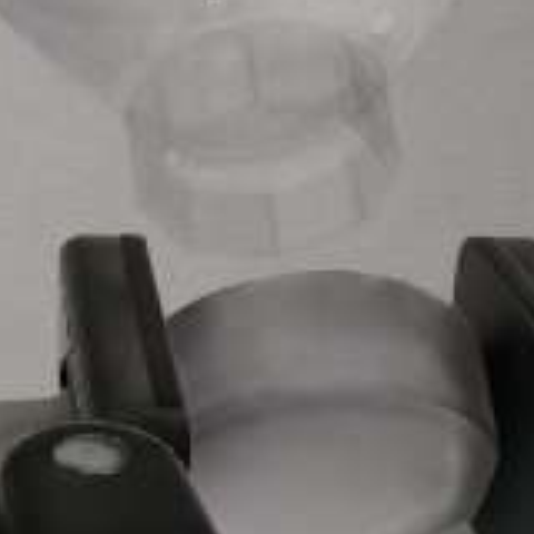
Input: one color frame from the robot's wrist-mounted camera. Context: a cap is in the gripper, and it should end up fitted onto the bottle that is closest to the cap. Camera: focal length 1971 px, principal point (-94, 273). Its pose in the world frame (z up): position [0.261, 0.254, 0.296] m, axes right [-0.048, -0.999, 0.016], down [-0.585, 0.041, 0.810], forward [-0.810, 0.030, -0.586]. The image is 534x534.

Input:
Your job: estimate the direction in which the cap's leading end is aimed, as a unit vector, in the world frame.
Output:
[-0.01, -0.02, -1.00]

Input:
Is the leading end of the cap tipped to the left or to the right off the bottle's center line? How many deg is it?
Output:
right, 1°

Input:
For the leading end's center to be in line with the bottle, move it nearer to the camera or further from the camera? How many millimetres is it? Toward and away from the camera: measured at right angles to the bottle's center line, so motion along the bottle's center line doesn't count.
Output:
further, 2.6 mm

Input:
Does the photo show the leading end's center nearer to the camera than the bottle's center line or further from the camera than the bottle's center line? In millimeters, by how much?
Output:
nearer, 2.6 mm

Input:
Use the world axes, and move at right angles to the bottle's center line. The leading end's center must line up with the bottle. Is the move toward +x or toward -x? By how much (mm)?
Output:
-x, 2.6 mm

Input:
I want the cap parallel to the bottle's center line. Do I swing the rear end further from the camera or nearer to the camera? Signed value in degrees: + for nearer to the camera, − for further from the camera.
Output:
-1

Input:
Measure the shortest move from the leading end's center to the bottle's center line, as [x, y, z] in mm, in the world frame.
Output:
[-2.6, -0.2, 0.0]

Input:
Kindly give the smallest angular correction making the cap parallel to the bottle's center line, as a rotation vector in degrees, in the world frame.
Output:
[1, -1, 0]

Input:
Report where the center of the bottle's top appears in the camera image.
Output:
(267, 184)

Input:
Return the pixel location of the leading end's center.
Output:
(300, 368)

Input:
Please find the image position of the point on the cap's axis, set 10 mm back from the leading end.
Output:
(313, 470)

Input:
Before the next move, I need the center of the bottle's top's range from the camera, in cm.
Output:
18.5 cm

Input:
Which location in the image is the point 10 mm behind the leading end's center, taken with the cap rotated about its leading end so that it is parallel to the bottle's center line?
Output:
(316, 471)

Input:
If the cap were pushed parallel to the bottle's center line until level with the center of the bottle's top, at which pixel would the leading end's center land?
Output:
(268, 167)
